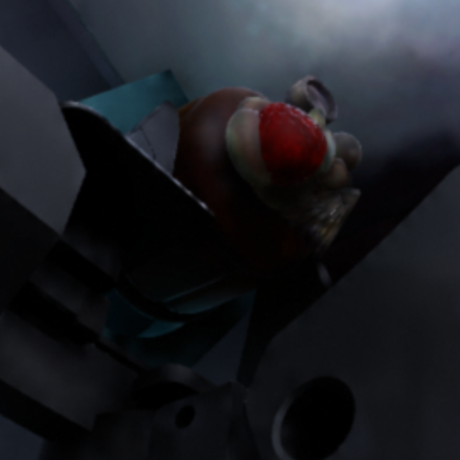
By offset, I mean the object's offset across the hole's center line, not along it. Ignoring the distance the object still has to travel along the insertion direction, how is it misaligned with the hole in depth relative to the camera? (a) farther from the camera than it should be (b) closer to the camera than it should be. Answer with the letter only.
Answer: a
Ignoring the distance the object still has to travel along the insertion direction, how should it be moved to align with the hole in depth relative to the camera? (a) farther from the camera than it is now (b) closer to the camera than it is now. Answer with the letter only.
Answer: b
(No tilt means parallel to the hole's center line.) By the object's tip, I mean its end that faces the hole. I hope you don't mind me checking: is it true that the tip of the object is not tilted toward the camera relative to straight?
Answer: No
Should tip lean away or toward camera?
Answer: away
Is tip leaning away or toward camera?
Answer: toward
